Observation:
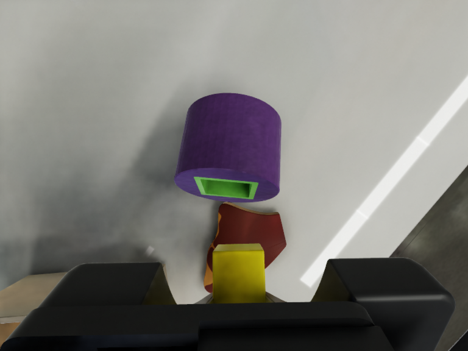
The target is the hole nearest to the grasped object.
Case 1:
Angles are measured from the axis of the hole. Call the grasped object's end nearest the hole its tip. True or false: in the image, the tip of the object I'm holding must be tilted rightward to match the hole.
True
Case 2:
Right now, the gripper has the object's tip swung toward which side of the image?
Left
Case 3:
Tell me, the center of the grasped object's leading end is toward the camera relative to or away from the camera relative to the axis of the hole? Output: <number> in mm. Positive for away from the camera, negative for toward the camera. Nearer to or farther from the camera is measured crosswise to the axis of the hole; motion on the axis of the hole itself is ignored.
8.2
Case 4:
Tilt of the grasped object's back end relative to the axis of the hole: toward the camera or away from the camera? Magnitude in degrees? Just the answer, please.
away, 11.6°
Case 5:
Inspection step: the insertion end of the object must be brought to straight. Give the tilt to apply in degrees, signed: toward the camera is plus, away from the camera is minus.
-11.6°
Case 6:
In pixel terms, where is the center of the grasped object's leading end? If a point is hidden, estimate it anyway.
x=238, y=246
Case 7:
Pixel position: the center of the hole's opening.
x=226, y=189
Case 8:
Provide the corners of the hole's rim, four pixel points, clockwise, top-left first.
x=200, y=179, x=252, y=183, x=248, y=197, x=205, y=193
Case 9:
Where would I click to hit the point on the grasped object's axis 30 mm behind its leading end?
x=240, y=298
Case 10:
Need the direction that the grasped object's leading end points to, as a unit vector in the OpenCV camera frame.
[-0.03, -0.99, 0.16]
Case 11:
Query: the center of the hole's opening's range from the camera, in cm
15.0 cm
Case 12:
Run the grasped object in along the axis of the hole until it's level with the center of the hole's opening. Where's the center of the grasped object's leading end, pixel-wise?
x=242, y=194
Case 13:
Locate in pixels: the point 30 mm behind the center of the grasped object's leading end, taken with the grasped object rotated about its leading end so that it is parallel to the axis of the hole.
x=233, y=301
